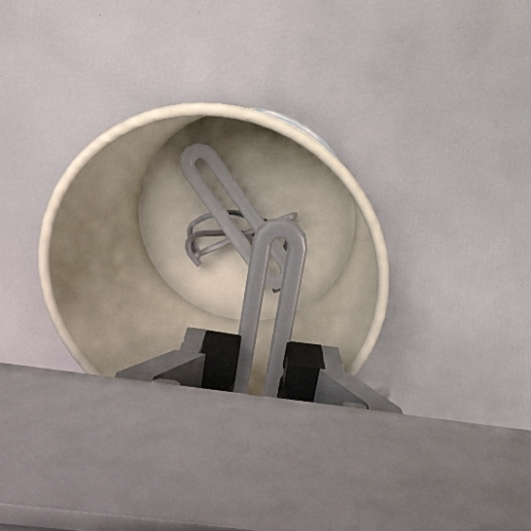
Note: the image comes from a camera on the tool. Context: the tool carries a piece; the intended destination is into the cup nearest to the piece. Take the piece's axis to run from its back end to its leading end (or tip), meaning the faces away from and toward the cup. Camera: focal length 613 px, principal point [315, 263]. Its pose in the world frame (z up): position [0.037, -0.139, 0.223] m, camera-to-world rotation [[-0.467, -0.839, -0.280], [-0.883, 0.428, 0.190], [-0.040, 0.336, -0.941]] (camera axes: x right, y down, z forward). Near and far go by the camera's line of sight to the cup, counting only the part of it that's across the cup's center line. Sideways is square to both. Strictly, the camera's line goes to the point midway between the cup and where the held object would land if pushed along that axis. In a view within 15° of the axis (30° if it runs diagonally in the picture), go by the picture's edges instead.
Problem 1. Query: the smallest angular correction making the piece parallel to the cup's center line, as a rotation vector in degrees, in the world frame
[-5, 2, 0]
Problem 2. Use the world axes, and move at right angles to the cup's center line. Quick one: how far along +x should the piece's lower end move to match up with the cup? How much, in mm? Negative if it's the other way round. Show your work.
Move right ≈ -17.3 mm, along [-0.76, -0.65, 0.00]
Move to the far side ≈ -3.4 mm, along [-0.65, 0.76, 0.00]
x: -17.3 × -0.76 + -3.4 × -0.65 = 15.4 mm
=> 15.4
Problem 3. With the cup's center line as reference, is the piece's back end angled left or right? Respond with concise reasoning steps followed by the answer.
Leading end at [266, 323]
10 mm back along its center line: [265, 339]
If it were straight, that would be at [261, 339]
The difference has a component of 3.3 px right
At about 3.91 px/mm, that's 3.3 / 3.91 = 0.8 mm
Its back end leans asin(0.8 / 10) = 5° that way, so its leading end points left
=> Right
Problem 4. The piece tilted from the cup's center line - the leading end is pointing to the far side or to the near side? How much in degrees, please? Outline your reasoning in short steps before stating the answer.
If it were straight, the piece would be seen about 26° from end-on
It's seen about 24° from end-on
Its back end leans 26 - 24 = 2° to the near side, so its leading end points to the far side
=> Far side, 2 degrees
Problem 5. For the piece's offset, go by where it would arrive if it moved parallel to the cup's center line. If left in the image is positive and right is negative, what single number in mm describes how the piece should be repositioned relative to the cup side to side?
+17.3 mm
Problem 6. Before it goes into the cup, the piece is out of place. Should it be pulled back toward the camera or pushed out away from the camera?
Pulled back
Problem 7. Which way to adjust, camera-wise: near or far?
Near.
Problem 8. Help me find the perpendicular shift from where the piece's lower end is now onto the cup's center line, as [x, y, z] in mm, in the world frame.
[15.4, 8.6, 0.0]
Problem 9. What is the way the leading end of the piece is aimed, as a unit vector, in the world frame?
[0.03, 0.09, -1.00]
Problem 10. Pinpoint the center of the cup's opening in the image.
[212, 285]
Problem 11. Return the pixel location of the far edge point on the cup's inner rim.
[163, 417]
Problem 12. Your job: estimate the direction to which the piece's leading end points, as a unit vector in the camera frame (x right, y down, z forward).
[-0.06, -0.32, 0.95]
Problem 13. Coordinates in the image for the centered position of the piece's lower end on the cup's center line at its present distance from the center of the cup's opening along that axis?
[210, 289]
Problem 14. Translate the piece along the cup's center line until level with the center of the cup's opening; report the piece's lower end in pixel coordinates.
[267, 318]
